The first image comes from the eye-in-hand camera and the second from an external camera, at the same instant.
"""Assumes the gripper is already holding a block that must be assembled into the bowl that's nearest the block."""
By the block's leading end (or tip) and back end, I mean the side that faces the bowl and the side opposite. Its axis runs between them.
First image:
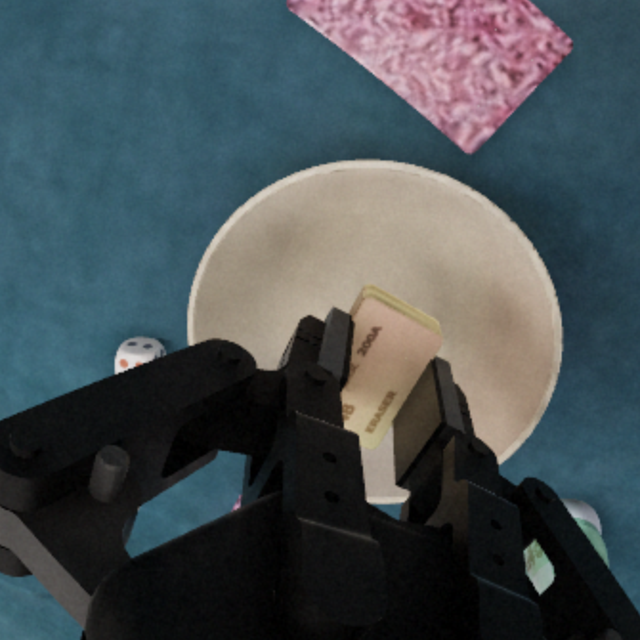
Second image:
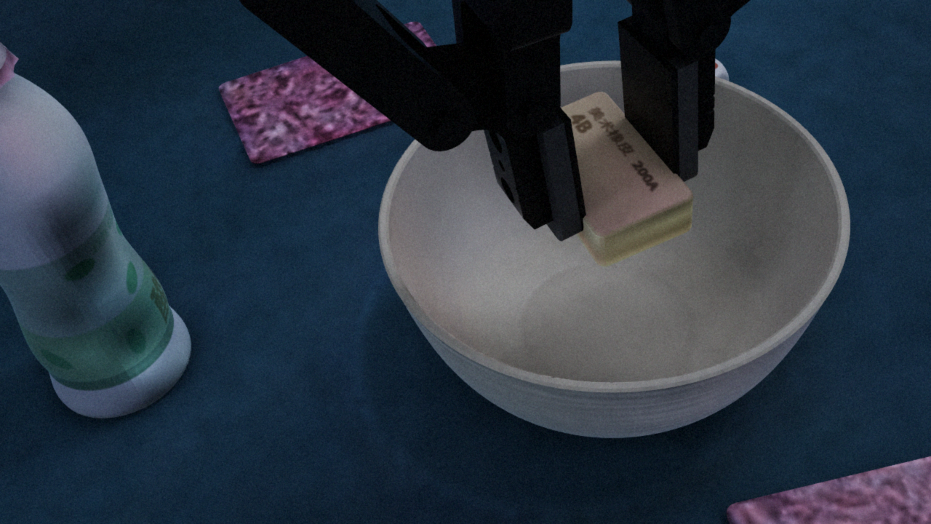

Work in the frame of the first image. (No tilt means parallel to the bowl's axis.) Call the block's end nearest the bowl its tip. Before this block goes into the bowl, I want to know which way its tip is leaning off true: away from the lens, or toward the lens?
Away from the lens
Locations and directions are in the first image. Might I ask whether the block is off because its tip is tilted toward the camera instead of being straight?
No
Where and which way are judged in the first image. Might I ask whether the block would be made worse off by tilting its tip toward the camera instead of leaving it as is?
No
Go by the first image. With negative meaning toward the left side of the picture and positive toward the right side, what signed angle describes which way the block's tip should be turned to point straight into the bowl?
+6°
